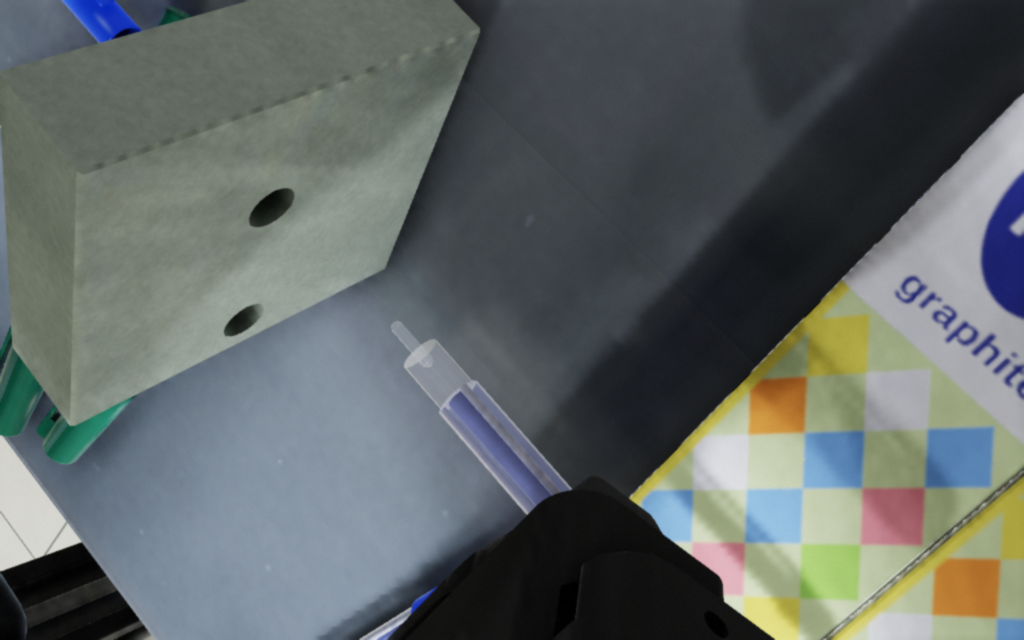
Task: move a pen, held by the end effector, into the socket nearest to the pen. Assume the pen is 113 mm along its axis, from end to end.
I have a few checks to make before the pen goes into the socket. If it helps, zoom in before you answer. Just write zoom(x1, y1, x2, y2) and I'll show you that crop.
zoom(180, 50, 590, 460)
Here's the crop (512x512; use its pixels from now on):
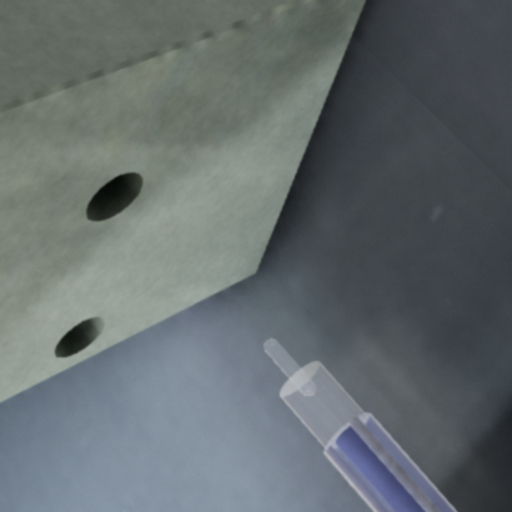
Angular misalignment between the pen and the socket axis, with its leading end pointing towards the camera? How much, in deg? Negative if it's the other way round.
-1
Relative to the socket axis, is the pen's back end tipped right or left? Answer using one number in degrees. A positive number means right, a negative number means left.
1
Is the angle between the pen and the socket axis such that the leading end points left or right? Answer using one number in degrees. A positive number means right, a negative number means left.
-1
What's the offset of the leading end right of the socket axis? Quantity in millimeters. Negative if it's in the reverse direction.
3.4
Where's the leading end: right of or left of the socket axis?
right
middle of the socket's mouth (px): [114, 197]
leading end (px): [266, 341]
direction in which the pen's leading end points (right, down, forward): [-0.65, -0.71, 0.25]
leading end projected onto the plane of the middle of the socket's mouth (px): [131, 182]
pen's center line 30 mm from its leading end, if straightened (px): [398, 494]
